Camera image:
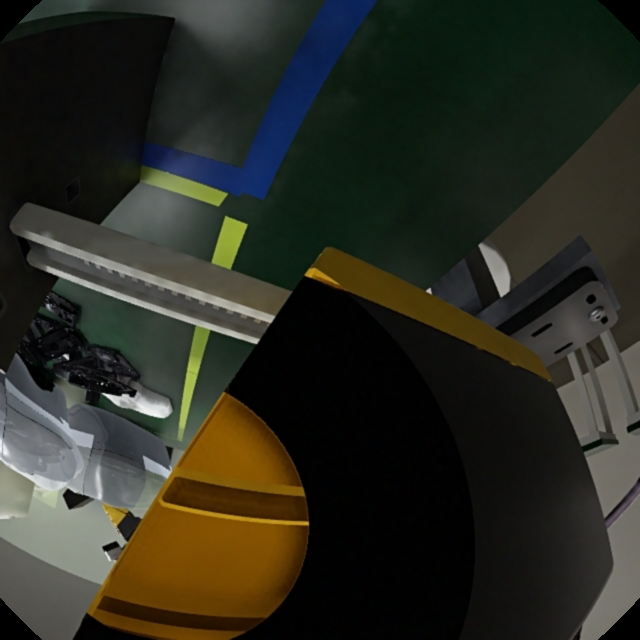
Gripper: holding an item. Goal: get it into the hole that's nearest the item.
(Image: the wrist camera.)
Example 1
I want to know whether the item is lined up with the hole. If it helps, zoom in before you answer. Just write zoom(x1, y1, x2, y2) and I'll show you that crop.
zoom(0, 110, 250, 360)
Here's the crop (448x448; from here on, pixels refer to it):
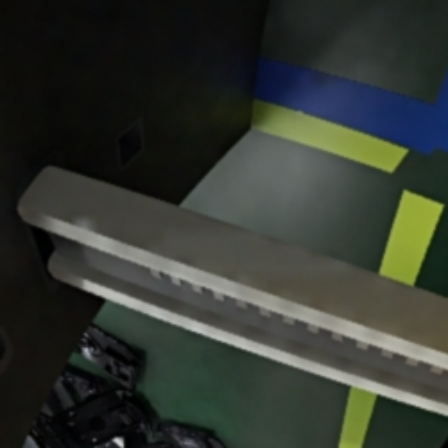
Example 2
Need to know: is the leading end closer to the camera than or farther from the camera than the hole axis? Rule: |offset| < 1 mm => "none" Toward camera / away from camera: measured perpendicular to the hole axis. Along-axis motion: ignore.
Closer
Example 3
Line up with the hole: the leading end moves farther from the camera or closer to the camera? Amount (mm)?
Farther, 5.0 mm
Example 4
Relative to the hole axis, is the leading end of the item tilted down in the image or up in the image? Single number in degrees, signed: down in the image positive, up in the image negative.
1
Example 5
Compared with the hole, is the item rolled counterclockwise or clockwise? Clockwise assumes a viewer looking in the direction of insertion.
Counterclockwise
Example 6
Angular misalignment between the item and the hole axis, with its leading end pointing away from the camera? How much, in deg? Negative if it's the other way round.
-1
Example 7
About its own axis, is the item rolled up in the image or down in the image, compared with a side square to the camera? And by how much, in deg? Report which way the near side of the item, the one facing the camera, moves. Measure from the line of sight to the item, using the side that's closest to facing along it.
Up, 28°
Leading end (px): [45, 222]
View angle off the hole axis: 50°
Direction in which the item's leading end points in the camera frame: [-0.89, -0.30, -0.35]
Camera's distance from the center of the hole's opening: 8.1 cm
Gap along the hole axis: 2.8 mm
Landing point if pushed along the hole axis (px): [32, 217]
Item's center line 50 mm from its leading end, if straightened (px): [400, 354]
